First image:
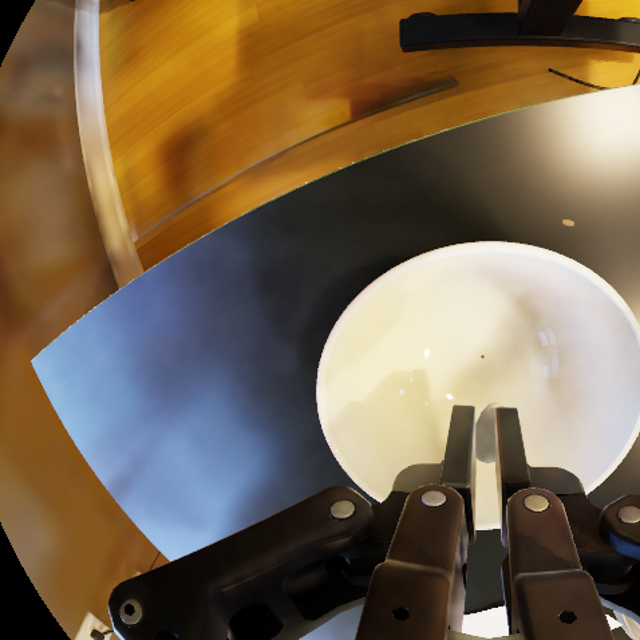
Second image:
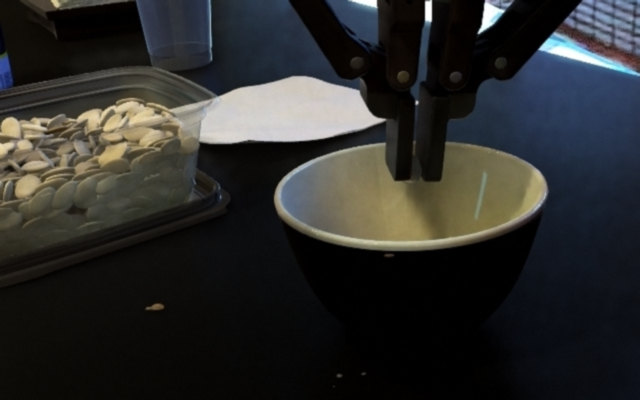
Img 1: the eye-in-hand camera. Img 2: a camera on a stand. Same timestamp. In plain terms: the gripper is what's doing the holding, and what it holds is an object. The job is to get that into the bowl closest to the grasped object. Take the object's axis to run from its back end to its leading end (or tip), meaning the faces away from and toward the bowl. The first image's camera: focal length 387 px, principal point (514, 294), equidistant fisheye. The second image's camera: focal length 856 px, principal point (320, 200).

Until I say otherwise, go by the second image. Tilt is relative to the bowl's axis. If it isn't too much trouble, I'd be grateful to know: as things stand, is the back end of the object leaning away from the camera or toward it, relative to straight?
Toward
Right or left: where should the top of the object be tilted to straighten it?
left
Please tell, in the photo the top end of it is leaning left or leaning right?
right
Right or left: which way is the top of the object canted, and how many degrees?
Right, 3.8 degrees
